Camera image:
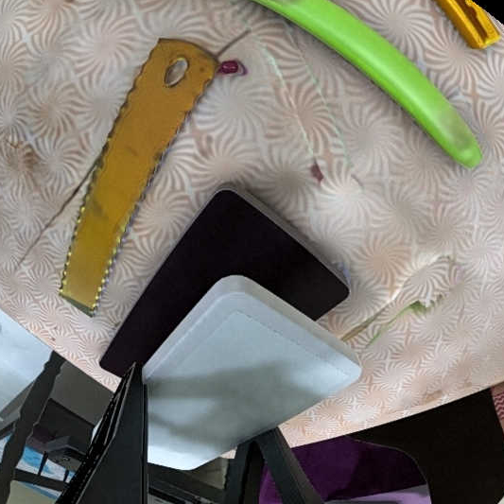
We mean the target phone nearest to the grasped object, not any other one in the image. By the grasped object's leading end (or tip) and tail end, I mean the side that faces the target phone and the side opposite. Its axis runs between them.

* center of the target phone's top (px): (198, 335)
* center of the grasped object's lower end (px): (200, 403)
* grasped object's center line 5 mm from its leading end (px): (200, 414)
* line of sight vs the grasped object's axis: 59.3°
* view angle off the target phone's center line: 46.6°
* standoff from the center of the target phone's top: 45.0 mm
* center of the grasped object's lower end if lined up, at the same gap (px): (179, 412)
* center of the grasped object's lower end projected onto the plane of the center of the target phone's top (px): (215, 323)
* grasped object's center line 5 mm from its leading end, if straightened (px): (198, 414)
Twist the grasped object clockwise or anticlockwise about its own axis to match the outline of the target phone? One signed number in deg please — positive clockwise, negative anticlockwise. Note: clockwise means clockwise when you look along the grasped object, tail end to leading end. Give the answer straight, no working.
-0.5
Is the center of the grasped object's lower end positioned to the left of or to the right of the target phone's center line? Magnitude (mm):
right, 7.2 mm
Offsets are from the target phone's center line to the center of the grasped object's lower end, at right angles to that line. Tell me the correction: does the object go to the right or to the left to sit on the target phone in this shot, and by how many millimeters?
To the left, 7.2 millimeters
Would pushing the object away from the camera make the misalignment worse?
No
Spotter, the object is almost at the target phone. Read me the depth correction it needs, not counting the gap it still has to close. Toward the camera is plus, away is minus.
-10.8 mm
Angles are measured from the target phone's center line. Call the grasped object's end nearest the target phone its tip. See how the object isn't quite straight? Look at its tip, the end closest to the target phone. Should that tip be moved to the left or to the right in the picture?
Right
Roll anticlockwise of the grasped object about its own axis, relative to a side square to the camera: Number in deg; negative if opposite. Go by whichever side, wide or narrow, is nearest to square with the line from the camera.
-32.9
